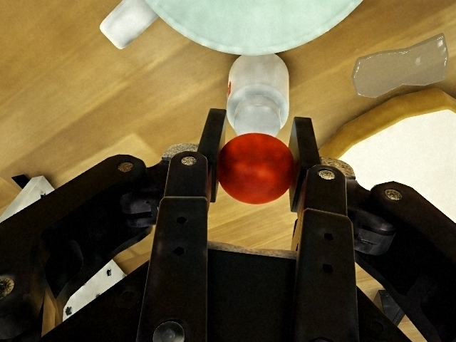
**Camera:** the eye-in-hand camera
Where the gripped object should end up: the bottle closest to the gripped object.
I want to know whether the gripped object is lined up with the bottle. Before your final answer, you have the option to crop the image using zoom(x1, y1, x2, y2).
zoom(190, 80, 340, 230)
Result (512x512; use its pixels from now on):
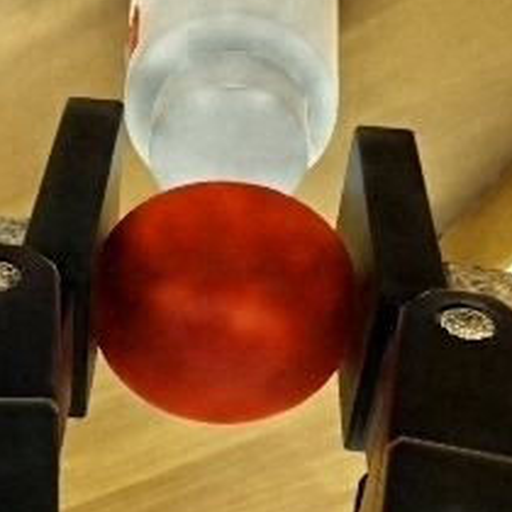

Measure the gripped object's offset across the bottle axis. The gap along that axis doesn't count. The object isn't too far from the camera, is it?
No, it isn't.

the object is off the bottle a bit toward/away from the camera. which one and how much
toward, 3 mm

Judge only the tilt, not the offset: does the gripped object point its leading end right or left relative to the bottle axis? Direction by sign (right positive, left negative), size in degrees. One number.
1

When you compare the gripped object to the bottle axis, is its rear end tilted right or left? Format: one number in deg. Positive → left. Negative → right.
1

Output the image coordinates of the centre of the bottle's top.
[227, 158]

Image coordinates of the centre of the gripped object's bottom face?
[223, 289]

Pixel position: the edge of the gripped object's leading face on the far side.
[219, 387]

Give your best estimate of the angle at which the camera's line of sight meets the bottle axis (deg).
33

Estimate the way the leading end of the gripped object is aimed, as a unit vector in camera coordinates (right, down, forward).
[0.10, -0.61, 0.79]

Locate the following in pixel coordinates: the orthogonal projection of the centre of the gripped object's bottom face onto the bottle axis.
[222, 307]

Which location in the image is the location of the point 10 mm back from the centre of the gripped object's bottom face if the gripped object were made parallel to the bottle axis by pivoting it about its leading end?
[221, 348]

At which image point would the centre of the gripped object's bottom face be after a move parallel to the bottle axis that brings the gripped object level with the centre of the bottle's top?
[228, 141]
